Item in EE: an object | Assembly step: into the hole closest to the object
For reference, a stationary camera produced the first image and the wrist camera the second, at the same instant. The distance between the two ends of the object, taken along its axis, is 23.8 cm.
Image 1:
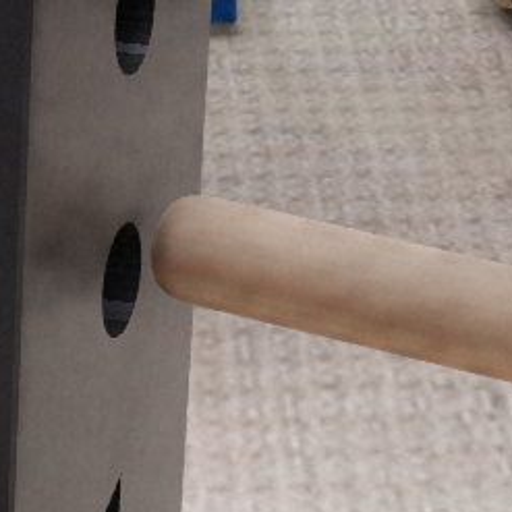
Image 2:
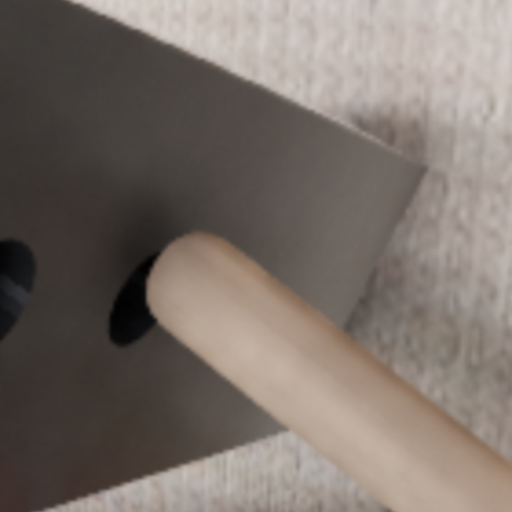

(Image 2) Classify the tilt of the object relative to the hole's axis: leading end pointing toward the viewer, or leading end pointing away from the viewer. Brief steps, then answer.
If it were straight, the object would be seen about 63° from end-on
It's seen about 68° from end-on
Its tail end leans 68 - 63 = 5° away from the viewer, so its leading end points toward the viewer
So: Toward

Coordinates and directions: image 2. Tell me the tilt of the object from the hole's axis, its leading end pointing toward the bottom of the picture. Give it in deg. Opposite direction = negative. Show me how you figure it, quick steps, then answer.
Leading end at (168,262)
30 mm back along its center line: (333,388)
If it were straight, that would be at (341,369)
The difference has a component of 19.6 px toward the bottom of the picture
At about 7.49 px/mm, that's 19.6 / 7.49 = 2.6 mm
Its tail end leans asin(2.6 / 30) = 5° that way, so its leading end points toward the top of the picture
So: -5

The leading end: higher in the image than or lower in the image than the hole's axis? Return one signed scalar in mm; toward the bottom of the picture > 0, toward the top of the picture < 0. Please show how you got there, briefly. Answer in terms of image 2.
Leading end at (168,262), hole at (144,298)
Gap along the axis ≈ 3.1 mm
Pushed straight in, it lands at (152,252)
Its miss has a component of 43.2 px toward the top of the picture
Scale that way ≈ 6.86 px/mm
Offset = 43.2 / 6.86 = 6.3 mm
So: -6.3

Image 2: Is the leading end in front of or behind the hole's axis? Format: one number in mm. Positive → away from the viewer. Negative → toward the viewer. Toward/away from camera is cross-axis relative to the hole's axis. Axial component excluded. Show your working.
Image 2: leading end at (168,262), hole at (144,298)
Image 1: leading end at (162,241), hole at (122,280)
Let g be the gap along the axis, d the offset away from image 2's camera, and s the offset downward in image 2
s ≈ -6.3 mm
In image 2 it looks 0.0 mm out along the axis: 0.89 g + 0.45 d + 0.01 s = 0.0
In image 1 it looks -6.1 mm across the axis (down is positive): 1.0 d + 0.03 s = -6.1
Solving: g = 3.1 mm, d = -5.9 mm
So: -5.9
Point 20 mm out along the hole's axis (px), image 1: (263,300)
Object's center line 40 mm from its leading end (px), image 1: (436,304)
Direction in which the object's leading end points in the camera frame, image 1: [-0.91, -0.23, 0.35]
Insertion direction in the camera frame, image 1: [-0.95, -0.14, 0.27]
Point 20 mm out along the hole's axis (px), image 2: (250,366)
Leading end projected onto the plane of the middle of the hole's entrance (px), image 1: (141,238)
